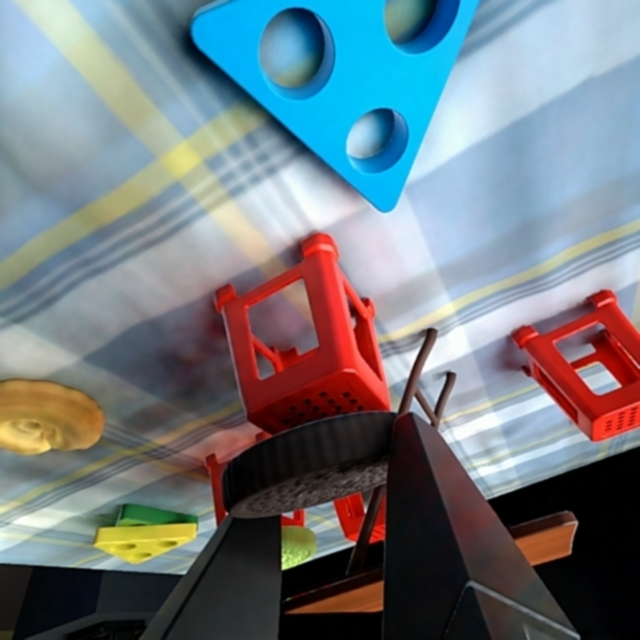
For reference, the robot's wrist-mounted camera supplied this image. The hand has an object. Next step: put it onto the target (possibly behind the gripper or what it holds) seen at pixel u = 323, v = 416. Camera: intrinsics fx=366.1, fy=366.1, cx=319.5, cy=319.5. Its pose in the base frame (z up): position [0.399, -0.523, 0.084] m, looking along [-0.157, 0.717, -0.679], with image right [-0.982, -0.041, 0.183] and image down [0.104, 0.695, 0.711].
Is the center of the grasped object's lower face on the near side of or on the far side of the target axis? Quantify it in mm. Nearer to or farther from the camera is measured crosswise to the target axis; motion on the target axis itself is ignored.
2.7 mm to the far side
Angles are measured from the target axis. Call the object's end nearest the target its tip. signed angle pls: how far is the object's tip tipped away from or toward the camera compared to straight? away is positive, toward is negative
-10°
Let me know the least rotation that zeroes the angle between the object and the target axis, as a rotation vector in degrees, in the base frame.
[9, 5, 0]
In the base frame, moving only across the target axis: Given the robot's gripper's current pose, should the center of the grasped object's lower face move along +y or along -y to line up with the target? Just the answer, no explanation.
-y
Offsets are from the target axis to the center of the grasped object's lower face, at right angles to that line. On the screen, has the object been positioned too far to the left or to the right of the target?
It has been positioned too far to the left.
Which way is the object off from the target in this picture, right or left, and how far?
Left, 2.3 mm
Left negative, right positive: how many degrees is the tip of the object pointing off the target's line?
-3°
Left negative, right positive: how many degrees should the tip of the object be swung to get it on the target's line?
3°
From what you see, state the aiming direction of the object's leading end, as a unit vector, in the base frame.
[0.08, -0.16, -0.98]
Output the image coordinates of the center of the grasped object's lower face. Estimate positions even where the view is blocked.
(320, 450)
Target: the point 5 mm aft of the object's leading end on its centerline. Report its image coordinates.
(326, 472)
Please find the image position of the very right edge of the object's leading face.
(413, 424)
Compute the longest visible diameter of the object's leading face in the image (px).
199
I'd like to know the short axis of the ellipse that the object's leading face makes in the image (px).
52
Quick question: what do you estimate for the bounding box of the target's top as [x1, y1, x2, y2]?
[237, 364, 397, 455]
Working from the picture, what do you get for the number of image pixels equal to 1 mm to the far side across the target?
2.0
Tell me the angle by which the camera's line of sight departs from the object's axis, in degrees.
76
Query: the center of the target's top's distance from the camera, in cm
9.1 cm
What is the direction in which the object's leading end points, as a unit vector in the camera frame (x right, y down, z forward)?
[-0.25, -0.80, 0.54]
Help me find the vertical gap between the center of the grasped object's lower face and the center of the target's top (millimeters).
6.8
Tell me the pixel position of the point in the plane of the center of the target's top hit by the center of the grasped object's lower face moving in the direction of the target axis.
(315, 424)
